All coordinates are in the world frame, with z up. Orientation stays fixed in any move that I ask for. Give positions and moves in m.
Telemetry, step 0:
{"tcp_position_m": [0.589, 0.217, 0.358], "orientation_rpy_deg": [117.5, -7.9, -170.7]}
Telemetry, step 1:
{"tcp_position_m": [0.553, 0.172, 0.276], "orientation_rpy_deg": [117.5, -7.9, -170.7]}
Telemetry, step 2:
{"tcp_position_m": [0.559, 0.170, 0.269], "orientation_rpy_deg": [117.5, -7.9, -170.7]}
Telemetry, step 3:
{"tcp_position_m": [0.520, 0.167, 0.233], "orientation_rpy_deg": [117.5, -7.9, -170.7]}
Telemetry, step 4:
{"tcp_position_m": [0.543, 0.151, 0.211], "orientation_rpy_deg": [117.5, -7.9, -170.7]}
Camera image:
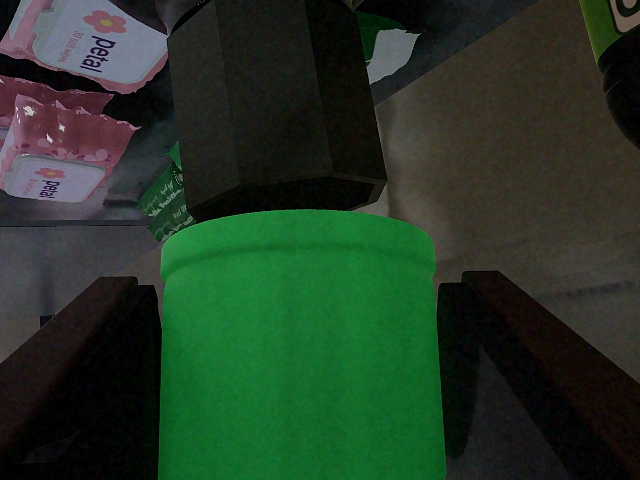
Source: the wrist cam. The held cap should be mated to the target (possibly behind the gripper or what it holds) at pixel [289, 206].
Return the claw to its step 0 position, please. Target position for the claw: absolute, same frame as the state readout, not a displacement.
[0.589, 0.217, 0.358]
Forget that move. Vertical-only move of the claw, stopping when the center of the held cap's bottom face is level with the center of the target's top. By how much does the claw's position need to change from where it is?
[0.000, 0.000, -0.007]
